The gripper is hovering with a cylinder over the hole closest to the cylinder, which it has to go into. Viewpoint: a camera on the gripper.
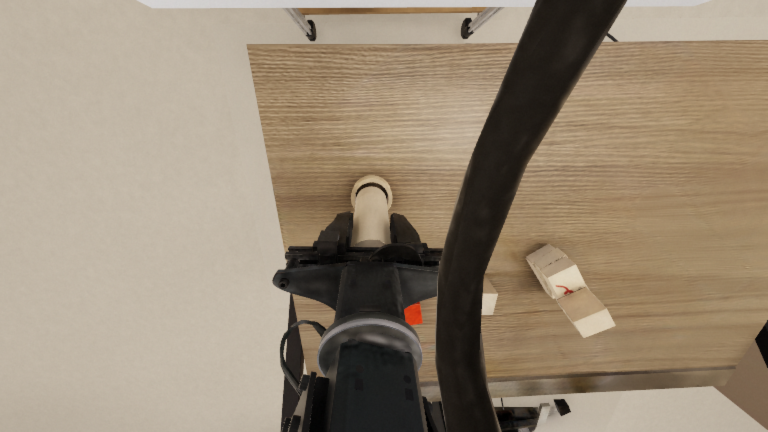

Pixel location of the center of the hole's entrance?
[371, 198]
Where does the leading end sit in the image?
[371, 200]
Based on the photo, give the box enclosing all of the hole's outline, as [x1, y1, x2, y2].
[355, 182, 388, 214]
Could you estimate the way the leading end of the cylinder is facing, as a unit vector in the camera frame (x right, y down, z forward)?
[-0.04, -0.47, 0.88]
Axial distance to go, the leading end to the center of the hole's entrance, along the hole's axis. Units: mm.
Unclear at this size: about 0 to 23 mm. A closer look would help.
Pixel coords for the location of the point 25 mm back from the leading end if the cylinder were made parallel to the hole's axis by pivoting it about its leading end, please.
[371, 209]
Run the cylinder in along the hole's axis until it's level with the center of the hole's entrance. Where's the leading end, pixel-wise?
[371, 198]
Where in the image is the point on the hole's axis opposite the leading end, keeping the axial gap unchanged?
[371, 200]
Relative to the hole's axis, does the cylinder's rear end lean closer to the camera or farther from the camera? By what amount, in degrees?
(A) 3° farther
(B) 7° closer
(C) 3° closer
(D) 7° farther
D
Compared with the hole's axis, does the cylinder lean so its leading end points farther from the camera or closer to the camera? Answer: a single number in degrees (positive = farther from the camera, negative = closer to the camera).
-7
